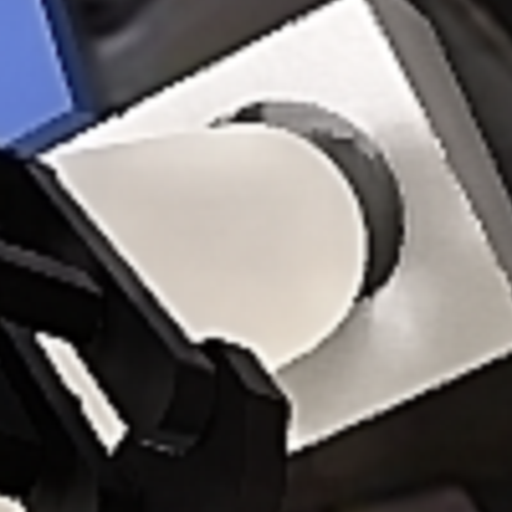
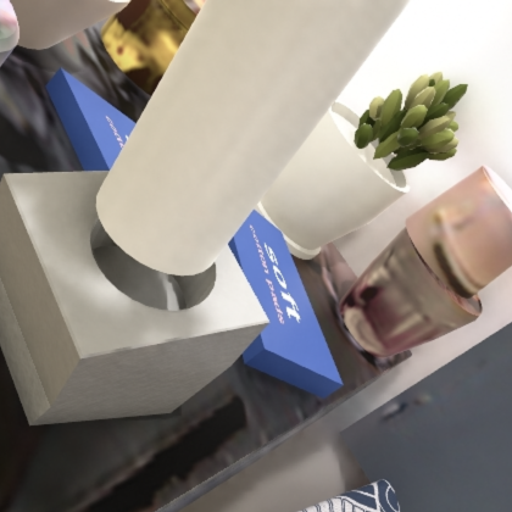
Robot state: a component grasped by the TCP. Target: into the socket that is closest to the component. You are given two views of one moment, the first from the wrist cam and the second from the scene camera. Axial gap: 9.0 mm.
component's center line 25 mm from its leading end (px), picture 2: (196, 166)
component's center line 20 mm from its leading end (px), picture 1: (211, 258)
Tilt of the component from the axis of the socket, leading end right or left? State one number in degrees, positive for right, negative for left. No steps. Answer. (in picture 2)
-1
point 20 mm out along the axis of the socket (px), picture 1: (259, 240)
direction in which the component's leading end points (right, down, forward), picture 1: [0.37, -0.10, 0.92]
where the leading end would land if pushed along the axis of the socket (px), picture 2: (147, 241)
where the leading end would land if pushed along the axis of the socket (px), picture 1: (259, 235)
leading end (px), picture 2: (158, 223)
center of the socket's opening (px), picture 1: (283, 220)
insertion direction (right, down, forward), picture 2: [-0.44, 0.57, 0.69]
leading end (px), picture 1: (249, 244)
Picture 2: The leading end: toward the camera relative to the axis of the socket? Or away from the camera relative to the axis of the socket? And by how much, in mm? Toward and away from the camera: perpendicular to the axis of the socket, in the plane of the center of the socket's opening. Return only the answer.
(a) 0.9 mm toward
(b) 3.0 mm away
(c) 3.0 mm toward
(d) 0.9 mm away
b
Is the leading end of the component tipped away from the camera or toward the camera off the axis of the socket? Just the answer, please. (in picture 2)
toward
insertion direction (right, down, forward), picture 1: [0.28, -0.16, 0.95]
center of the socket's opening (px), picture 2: (155, 253)
